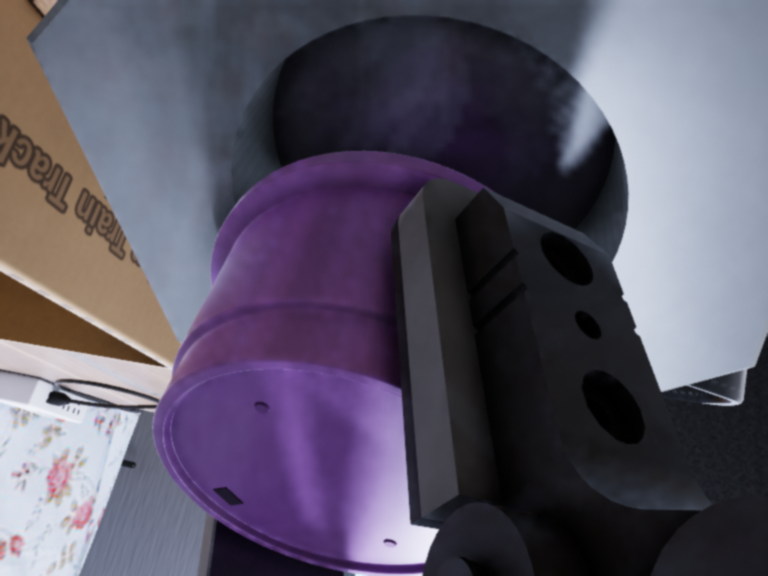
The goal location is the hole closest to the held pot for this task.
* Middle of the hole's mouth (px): (419, 217)
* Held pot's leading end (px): (384, 306)
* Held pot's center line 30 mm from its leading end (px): (338, 460)
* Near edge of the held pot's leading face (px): (421, 157)
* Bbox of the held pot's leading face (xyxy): [218, 150, 566, 416]
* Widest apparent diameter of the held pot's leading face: 354 px
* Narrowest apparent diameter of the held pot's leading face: 256 px
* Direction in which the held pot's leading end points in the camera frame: [0.20, -0.65, 0.73]
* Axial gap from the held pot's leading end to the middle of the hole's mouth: 4.4 mm
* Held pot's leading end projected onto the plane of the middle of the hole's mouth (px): (389, 289)

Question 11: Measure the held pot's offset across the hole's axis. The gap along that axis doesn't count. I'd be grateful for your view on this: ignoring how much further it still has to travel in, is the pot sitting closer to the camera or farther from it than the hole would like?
farther
